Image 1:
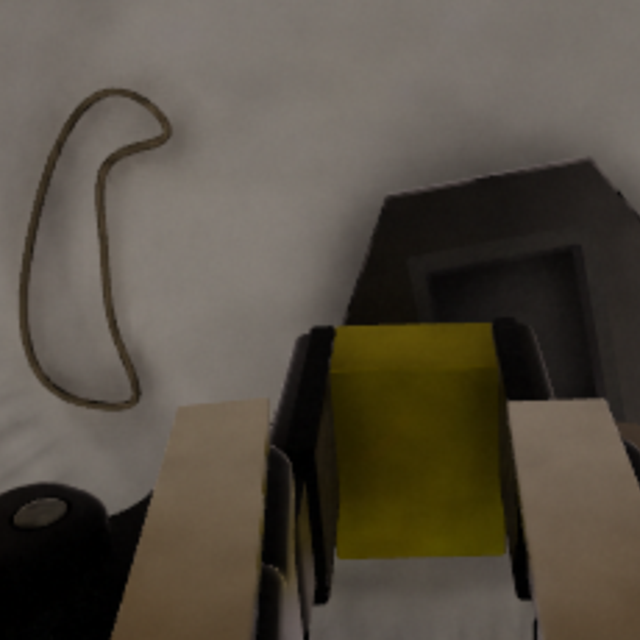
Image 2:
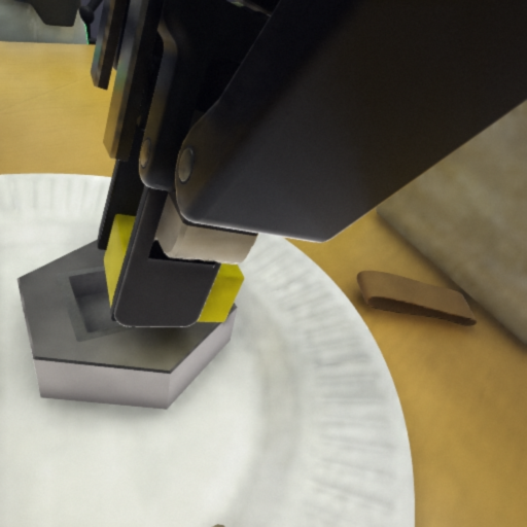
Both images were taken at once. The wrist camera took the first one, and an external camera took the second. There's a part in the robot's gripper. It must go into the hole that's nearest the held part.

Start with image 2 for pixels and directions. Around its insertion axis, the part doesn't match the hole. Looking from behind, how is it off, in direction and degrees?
Clockwise by 9°

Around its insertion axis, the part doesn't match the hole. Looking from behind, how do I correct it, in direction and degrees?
Counter-clockwise by 9°

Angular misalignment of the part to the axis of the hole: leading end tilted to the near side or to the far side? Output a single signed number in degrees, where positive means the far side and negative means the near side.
-2

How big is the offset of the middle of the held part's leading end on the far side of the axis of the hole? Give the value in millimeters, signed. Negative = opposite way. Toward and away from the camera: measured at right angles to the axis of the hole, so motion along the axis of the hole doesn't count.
-17.4

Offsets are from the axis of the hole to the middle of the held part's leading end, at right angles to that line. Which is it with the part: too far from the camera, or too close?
Too close to the camera, 17.4 mm.

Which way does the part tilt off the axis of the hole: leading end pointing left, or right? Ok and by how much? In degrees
12 degrees left
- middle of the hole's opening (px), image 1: (519, 350)
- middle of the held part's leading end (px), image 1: (417, 412)
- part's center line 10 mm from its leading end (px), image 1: (418, 443)
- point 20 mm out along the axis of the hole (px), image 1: (535, 376)
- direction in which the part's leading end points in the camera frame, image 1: [-0.01, -0.33, 0.94]
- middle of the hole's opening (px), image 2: (131, 292)
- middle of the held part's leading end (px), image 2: (163, 291)
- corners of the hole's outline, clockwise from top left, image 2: (67, 276), (164, 260), (194, 307), (87, 333)
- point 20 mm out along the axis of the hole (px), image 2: (131, 244)
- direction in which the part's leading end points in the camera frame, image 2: [-0.38, 0.80, 0.47]
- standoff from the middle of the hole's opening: 15.3 mm
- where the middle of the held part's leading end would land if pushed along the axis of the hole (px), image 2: (160, 328)
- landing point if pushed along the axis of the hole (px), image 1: (417, 389)

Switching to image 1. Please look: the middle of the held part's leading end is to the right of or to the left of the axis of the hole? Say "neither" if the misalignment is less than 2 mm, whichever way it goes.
left
